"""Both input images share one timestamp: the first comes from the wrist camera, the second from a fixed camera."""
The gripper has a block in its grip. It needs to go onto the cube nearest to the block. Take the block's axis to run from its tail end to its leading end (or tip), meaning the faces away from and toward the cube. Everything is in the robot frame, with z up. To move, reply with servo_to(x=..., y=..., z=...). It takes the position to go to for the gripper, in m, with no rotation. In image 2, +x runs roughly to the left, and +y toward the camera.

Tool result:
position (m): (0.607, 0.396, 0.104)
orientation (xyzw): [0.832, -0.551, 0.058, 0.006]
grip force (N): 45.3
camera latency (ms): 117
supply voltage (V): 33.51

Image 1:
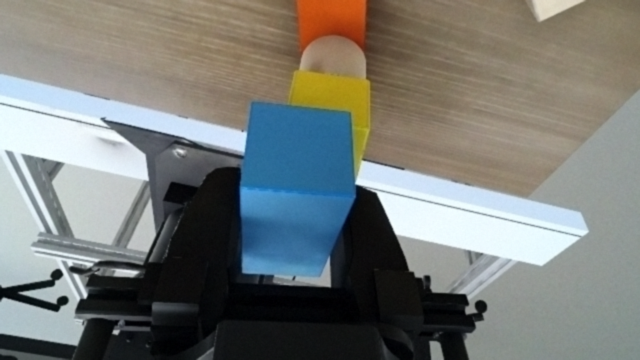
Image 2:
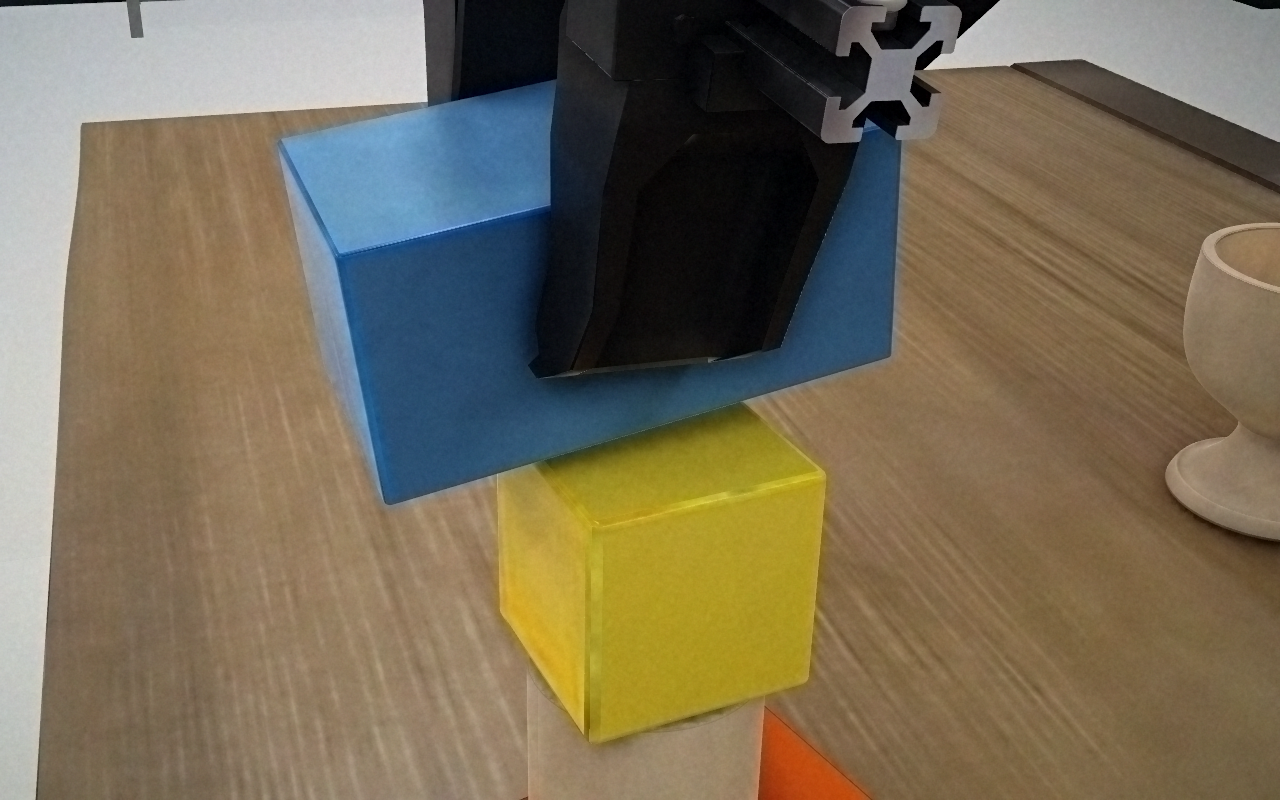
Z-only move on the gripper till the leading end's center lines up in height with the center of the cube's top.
servo_to(x=0.607, y=0.396, z=0.098)

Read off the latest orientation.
[0.832, -0.551, 0.058, 0.006]

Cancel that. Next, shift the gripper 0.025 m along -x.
servo_to(x=0.582, y=0.396, z=0.104)
